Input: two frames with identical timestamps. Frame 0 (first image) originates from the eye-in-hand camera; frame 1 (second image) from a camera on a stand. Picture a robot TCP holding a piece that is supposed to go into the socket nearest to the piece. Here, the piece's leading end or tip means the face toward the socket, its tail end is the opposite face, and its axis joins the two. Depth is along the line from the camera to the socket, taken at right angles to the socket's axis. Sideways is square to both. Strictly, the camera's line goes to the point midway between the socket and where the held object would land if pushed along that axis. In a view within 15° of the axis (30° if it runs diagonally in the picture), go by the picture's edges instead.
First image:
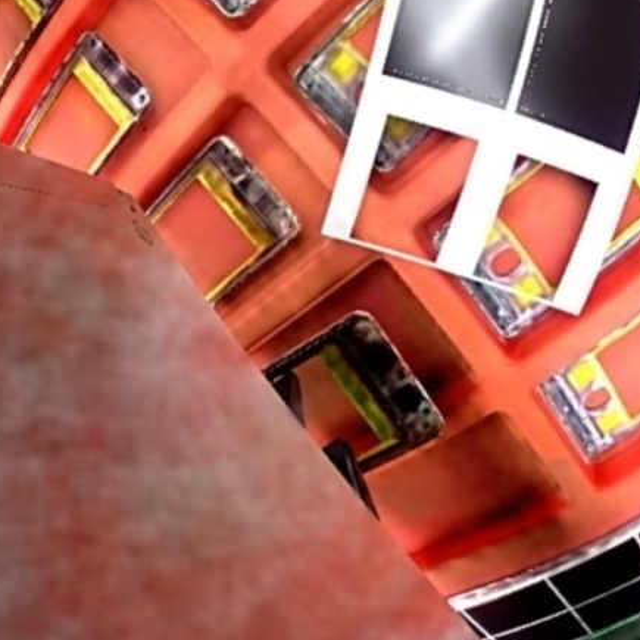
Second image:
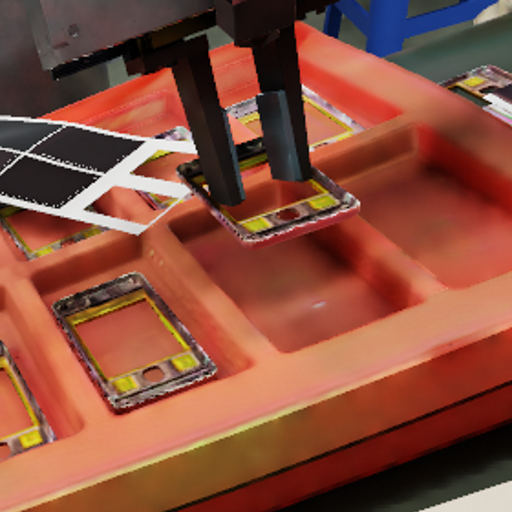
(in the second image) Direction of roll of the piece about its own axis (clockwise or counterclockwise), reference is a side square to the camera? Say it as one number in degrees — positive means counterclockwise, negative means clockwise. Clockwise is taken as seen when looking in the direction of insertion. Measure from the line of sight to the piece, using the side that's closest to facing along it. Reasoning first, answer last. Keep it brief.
Across its leading end, its midline runs from (207, 211) to (313, 175)
Square to the camera, that would run from (204, 204) to (318, 182)
So it's rolled about 20° counterclockwise
Final answer: 20
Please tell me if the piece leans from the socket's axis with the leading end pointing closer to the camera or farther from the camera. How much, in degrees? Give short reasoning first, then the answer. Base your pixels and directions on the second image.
Leading end at (260, 193)
10 mm back along its center line: (258, 172)
If it were straight, that would be at (259, 173)
The difference has a component of 0.9 px farther from the camera
At about 1.14 px/mm, that's 0.9 / 1.14 = 0.8 mm
Its tail end leans asin(0.8 / 10) = 5° that way, so its leading end points closer to the camera
Final answer: closer, 5°
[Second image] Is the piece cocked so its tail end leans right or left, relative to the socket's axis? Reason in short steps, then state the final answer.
Leading end at (260, 193)
10 mm back along its center line: (258, 172)
If it were straight, that would be at (259, 173)
The difference has a component of 1.0 px left
At about 2.4 px/mm, that's 1.0 / 2.4 = 0.4 mm
Its tail end leans asin(0.4 / 10) = 2° that way, so its leading end points right
Final answer: left
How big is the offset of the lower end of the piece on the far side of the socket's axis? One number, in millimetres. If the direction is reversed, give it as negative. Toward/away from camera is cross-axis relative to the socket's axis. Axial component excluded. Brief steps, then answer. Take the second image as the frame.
The second image: leading end at (260, 193), socket at (281, 256)
The first image: leading end at (288, 433), socket at (305, 406)
Let g be the gap along the axis, d the offset away from the second image's camera, and s the offset to the right in the second image
s ≈ -7.9 mm
In the second image it looks 28.7 mm out along the axis: 0.83 g + 0.56 d + 0.01 s = 28.7
In the first image it looks 11.0 mm out along the axis: 0.59 g - 0.5 d + 0.64 s = 11.0
Solving: g = 31.4 mm, d = 4.9 mm
Final answer: 4.9
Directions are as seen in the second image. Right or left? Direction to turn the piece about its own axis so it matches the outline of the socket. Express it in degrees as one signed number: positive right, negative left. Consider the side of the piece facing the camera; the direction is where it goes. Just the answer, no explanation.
5
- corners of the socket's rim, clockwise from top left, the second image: (162, 222), (278, 178), (429, 298), (285, 352)
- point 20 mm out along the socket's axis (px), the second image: (280, 219)
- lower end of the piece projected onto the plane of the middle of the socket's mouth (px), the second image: (263, 252)
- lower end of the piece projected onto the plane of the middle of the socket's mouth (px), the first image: (311, 388)
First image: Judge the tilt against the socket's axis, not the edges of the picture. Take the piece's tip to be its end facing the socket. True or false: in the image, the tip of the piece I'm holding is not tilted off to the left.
False
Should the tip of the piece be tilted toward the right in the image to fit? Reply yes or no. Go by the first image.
yes
